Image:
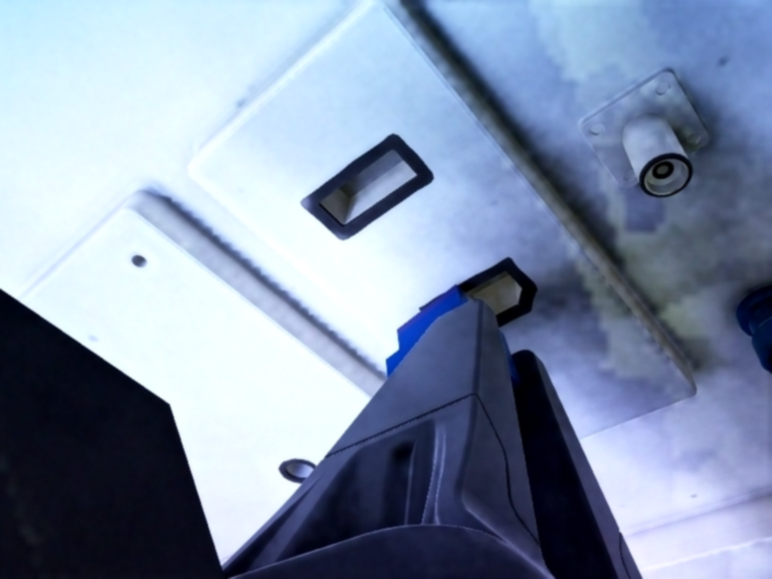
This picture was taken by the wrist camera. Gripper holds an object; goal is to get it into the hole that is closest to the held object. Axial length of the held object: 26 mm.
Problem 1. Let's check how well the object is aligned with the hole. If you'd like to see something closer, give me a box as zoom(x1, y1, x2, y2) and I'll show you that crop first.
zoom(330, 200, 570, 440)
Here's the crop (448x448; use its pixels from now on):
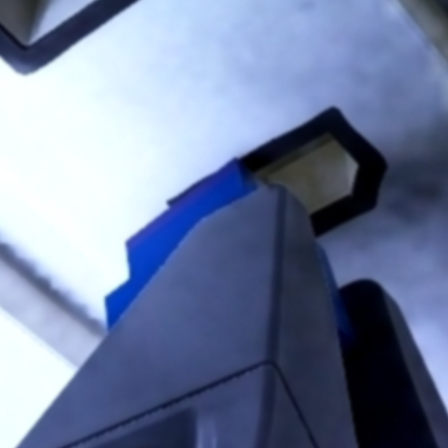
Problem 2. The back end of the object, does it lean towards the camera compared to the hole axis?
yes
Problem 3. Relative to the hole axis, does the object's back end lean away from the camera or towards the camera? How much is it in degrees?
towards, 8 deg
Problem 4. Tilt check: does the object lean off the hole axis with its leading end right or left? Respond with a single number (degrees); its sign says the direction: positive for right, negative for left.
-9
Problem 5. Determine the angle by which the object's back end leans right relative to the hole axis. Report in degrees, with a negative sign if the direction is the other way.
+9
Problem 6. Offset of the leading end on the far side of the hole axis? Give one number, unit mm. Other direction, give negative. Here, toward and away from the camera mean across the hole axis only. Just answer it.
+0.9
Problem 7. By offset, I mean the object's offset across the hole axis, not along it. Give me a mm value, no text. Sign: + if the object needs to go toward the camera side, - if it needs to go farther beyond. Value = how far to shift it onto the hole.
0.9
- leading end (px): (201, 220)
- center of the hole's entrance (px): (285, 195)
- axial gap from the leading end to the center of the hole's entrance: 3.1 mm
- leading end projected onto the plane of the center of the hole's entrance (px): (202, 201)
